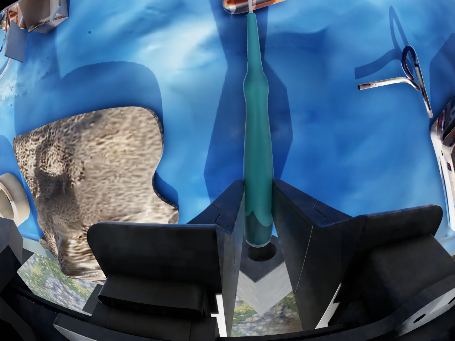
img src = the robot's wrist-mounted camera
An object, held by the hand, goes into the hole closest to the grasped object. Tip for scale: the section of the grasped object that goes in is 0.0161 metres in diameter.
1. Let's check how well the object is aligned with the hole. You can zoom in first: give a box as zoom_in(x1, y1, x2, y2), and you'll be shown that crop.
zoom_in(210, 160, 350, 300)
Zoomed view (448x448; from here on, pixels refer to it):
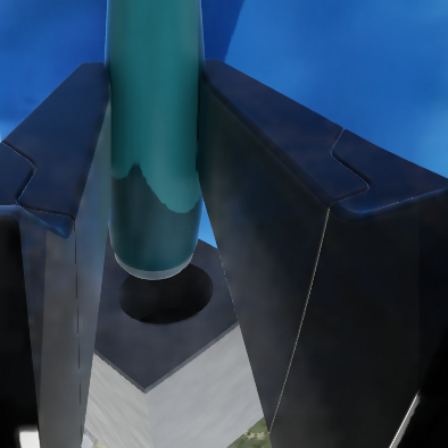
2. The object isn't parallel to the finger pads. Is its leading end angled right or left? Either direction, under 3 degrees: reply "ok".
ok
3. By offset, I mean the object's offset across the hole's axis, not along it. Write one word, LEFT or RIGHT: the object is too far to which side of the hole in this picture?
LEFT
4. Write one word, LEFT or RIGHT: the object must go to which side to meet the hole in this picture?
RIGHT
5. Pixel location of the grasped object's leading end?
(153, 261)
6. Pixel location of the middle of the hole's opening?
(165, 291)
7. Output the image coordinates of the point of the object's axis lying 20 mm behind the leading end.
(154, 165)
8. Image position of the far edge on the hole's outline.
(161, 262)
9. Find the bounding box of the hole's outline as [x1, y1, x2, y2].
[117, 261, 213, 324]
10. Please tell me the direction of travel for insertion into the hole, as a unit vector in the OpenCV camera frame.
[0.18, 0.93, 0.32]
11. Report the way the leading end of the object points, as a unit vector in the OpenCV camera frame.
[0.06, 0.94, 0.34]
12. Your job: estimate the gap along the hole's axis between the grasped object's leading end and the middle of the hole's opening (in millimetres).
7.5
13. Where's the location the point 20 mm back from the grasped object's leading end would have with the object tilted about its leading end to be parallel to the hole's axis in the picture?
(139, 165)
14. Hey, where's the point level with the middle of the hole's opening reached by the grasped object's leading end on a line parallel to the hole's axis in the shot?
(158, 292)
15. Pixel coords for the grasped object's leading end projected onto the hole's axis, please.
(161, 260)
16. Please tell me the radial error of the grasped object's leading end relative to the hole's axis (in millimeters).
1.3
